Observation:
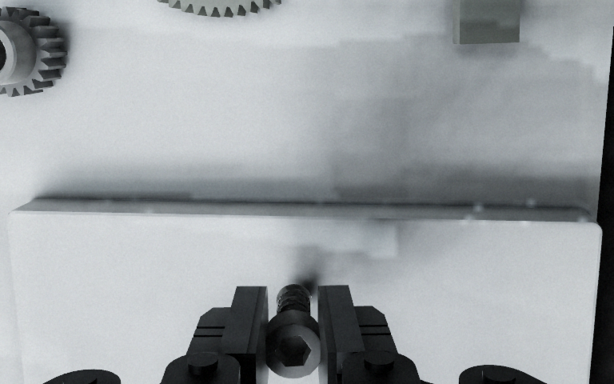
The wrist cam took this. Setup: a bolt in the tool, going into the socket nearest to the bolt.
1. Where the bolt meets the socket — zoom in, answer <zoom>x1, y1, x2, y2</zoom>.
<zoom>240, 260, 360, 380</zoom>
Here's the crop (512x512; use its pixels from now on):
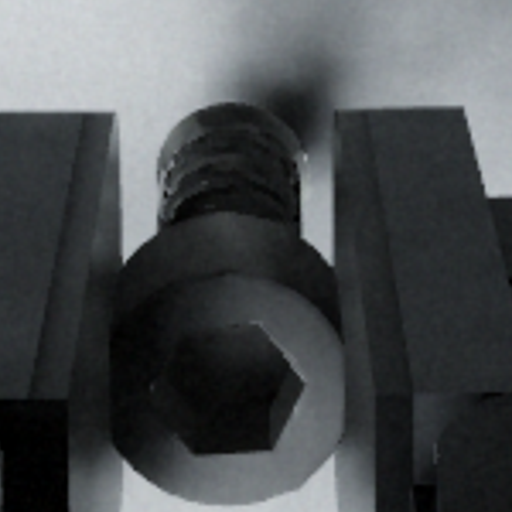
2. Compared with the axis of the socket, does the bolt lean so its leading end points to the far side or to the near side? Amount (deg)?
far side, 3.1°
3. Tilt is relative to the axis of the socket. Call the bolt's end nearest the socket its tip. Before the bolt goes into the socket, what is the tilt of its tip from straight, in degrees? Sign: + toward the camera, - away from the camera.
-3.1°
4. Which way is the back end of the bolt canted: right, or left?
It's canted right.
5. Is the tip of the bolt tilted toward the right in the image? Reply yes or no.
no
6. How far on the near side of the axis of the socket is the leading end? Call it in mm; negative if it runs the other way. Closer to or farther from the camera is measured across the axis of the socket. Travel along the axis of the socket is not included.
0
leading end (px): (230,185)
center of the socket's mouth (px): (233,175)
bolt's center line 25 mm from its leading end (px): (225,363)
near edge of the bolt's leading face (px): (251,121)
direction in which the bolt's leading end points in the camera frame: [-0.01, -0.21, 0.98]
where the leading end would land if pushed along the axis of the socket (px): (235,169)
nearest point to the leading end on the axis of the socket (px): (227,191)
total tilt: 7.0°
